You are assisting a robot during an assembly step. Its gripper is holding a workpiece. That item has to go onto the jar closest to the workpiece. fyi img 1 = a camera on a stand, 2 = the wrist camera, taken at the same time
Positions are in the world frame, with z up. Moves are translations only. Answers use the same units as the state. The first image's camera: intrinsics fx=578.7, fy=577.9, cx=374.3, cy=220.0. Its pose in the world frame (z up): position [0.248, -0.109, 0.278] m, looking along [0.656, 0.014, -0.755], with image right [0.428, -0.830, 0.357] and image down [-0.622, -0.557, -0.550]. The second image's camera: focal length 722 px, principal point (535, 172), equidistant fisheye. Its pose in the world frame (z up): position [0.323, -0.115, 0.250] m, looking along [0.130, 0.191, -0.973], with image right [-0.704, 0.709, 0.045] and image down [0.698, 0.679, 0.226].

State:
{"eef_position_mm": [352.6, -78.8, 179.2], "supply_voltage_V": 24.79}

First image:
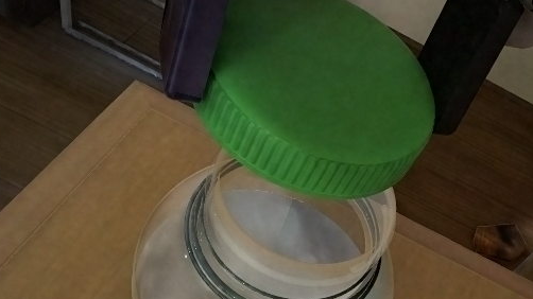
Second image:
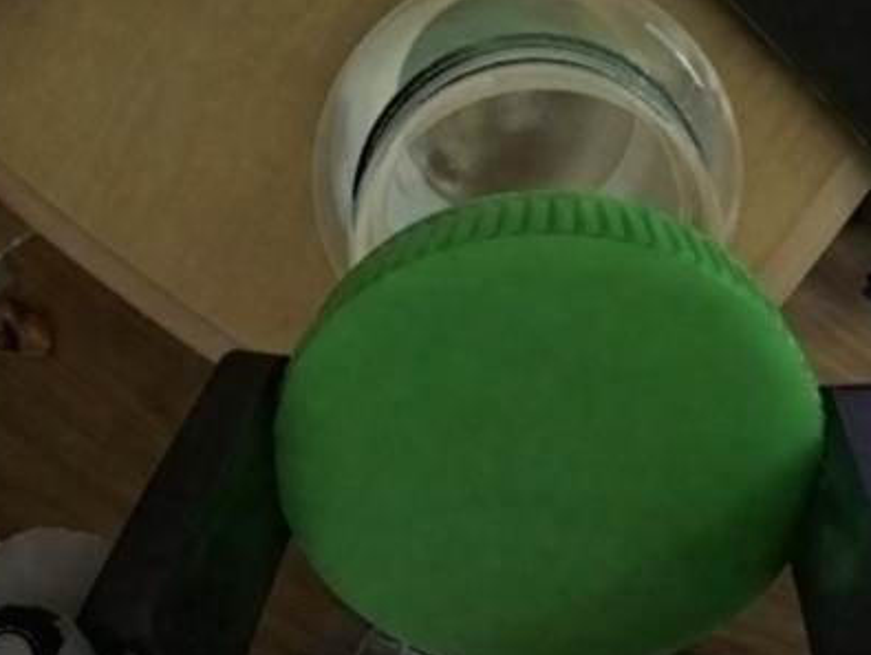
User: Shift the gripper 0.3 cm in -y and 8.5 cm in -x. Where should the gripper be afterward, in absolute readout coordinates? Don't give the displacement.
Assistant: [267.6, -81.8, 179.2]
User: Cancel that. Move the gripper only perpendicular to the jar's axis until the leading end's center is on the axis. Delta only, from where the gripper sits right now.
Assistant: [-11.2, -11.3, 0.0]
